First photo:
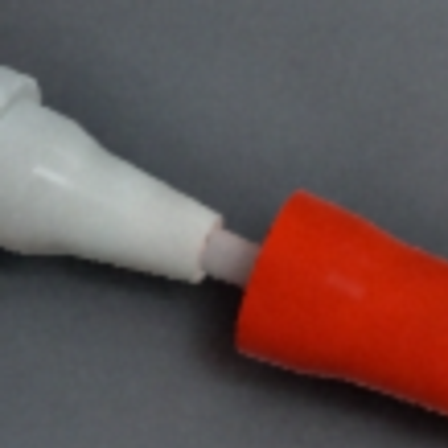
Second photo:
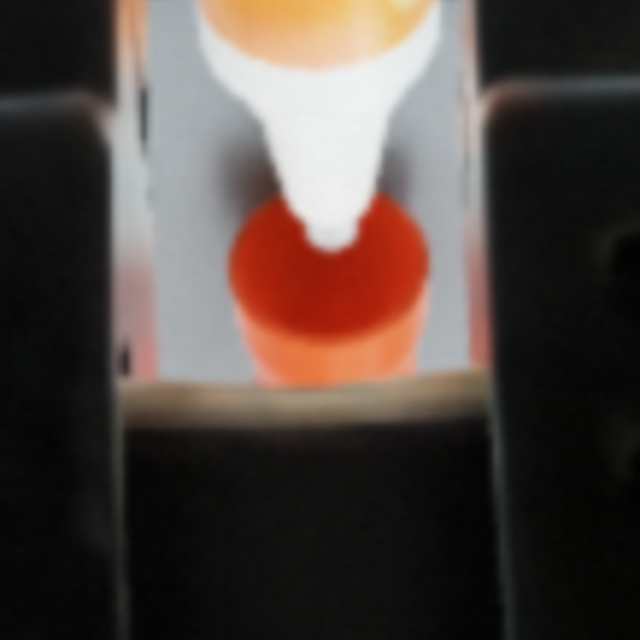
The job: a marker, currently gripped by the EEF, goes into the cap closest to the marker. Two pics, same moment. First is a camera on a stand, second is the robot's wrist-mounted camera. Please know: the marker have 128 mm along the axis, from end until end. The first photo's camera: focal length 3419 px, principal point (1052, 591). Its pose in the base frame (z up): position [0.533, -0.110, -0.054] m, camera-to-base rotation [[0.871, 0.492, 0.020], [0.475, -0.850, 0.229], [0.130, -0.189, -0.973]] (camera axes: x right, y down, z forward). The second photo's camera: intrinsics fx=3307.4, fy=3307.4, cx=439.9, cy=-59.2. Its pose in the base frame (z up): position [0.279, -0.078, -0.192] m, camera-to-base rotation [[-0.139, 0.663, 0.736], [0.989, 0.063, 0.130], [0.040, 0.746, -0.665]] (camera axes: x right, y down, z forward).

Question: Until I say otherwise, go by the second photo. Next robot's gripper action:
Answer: It's lined up and straight, so slide it straight in.
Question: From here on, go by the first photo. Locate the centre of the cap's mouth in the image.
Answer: (270, 271)
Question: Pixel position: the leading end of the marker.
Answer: (266, 271)
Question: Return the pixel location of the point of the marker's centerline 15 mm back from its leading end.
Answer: (95, 205)
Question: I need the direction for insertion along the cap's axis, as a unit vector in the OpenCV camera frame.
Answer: [0.93, 0.35, 0.06]
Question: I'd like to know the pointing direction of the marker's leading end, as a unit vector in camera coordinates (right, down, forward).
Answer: [0.93, 0.36, 0.06]
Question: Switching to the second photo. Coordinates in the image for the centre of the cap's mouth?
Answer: (328, 262)
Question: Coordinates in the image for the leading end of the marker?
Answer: (331, 235)
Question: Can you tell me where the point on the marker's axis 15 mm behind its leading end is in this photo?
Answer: (324, 105)
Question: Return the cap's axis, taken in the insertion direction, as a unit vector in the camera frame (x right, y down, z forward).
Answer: [0.01, 0.66, 0.75]
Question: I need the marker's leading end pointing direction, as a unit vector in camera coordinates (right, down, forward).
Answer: [0.01, 0.66, 0.75]
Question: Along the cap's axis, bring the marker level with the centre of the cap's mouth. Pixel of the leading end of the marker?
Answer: (332, 241)
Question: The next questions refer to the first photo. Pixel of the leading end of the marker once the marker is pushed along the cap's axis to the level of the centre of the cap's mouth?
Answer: (273, 274)
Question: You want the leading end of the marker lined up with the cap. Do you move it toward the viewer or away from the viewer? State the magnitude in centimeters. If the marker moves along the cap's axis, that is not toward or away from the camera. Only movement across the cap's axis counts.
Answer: toward, 0.2 cm
